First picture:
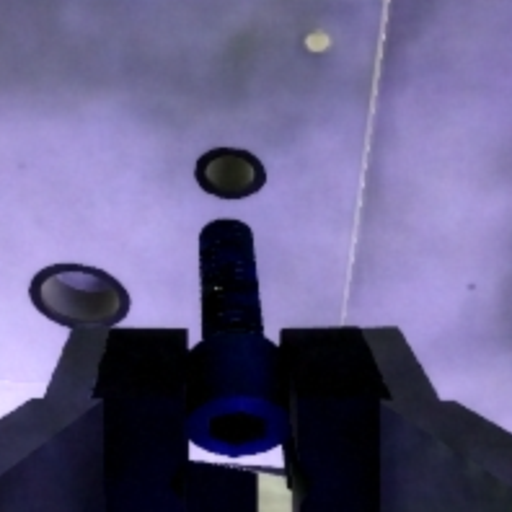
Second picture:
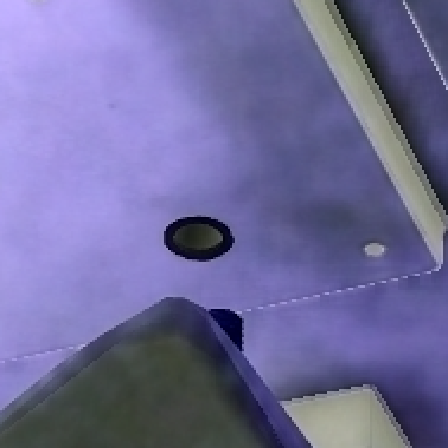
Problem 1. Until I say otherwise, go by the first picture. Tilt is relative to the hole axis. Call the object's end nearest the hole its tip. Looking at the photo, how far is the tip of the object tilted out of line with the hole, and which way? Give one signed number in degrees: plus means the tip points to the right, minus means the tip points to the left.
-5°
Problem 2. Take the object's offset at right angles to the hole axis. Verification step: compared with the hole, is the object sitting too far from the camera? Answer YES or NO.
NO
